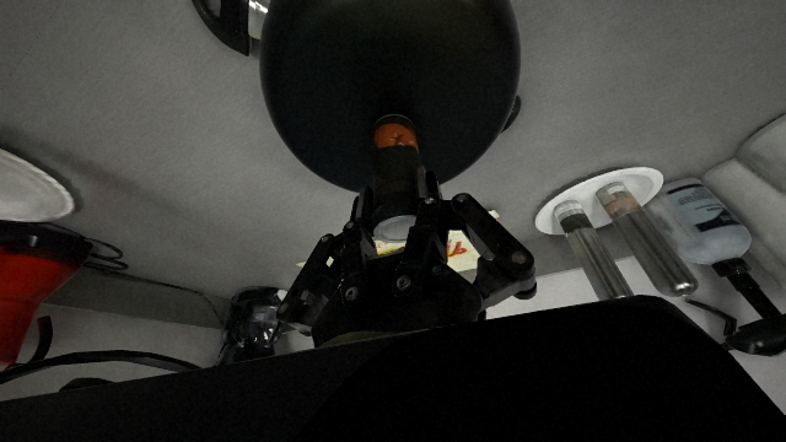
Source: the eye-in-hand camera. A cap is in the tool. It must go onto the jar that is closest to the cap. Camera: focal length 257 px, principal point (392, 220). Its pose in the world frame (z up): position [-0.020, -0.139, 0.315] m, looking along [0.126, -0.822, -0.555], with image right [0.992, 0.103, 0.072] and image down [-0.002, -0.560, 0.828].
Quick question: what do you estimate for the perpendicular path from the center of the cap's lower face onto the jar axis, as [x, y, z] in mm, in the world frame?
[1.7, -1.6, 0.0]
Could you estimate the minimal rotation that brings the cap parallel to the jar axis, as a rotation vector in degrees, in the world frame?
[-5, -3, 0]
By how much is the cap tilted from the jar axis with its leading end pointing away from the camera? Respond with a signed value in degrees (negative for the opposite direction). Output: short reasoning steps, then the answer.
If it were straight, the cap would be seen about 55° from end-on
It's seen about 60° from end-on
Its rear end leans 60 - 55 = 5° away from the camera, so its leading end points towards the camera
Final answer: -5
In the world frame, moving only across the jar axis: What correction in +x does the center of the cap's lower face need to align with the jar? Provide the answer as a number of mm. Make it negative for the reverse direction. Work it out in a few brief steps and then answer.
Move right ≈ 1.4 mm, along [0.98, 0.19, 0.00]
Move away from the camera ≈ 1.9 mm, along [0.19, -0.98, 0.00]
x: 1.4 × 0.98 + 1.9 × 0.19 = 1.7 mm
Final answer: +1.7
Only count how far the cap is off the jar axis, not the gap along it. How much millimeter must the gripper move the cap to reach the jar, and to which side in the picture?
1.4 mm to the right
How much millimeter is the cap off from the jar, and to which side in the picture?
1.4 mm to the left
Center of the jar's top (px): (401, 208)
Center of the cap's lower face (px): (400, 215)
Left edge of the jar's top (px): (374, 211)
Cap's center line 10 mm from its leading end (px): (402, 227)
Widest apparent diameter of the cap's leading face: 56 px
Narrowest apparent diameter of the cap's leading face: 28 px
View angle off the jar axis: 54°
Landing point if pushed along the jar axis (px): (399, 207)
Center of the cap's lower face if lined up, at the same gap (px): (402, 216)
